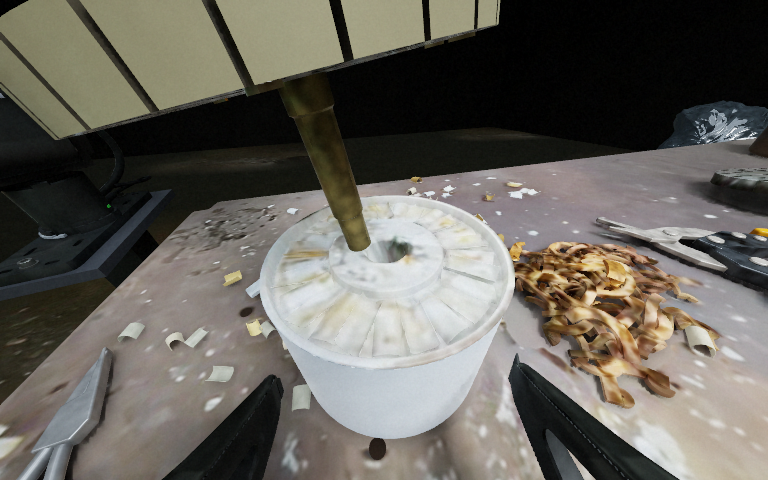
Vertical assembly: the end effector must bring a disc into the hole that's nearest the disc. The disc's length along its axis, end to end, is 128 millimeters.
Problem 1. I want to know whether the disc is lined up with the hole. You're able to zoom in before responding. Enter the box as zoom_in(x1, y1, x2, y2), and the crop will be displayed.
zoom_in(260, 140, 440, 320)
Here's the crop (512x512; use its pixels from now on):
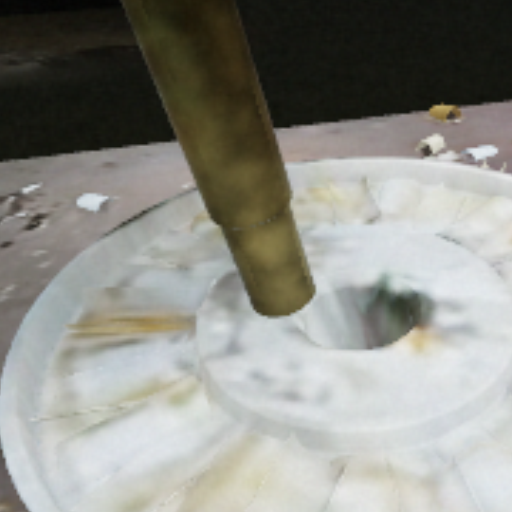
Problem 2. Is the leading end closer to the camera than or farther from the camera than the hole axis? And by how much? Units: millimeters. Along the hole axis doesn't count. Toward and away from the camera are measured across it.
1.4 mm farther
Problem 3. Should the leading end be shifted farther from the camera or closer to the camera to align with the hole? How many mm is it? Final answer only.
1.4 mm closer
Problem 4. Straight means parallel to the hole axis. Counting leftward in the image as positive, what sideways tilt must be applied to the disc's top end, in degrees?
-9.6°
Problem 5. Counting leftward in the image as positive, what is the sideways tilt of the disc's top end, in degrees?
9.6°
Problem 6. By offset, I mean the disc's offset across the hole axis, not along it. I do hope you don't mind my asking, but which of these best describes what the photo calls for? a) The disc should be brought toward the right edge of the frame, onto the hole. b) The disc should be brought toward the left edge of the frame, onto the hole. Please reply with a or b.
a
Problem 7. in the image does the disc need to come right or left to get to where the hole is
right
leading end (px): (284, 296)
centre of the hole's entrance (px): (356, 306)
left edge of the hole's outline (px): (293, 312)
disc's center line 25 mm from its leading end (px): (245, 188)
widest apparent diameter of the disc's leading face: 67 px
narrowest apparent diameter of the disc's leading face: 40 px
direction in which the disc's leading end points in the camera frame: [0.20, 0.76, 0.61]
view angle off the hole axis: 51.7°
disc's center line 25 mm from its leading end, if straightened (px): (269, 183)
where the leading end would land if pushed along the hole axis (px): (285, 308)
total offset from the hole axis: 14.3 mm
